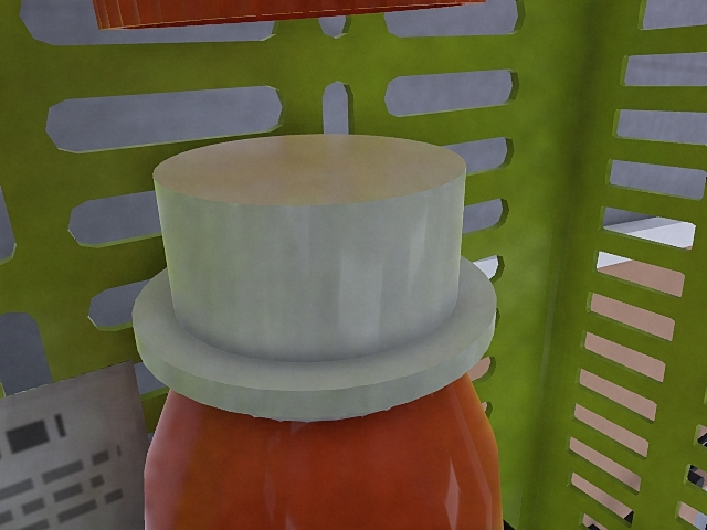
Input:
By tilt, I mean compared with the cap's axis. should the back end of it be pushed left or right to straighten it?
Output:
right
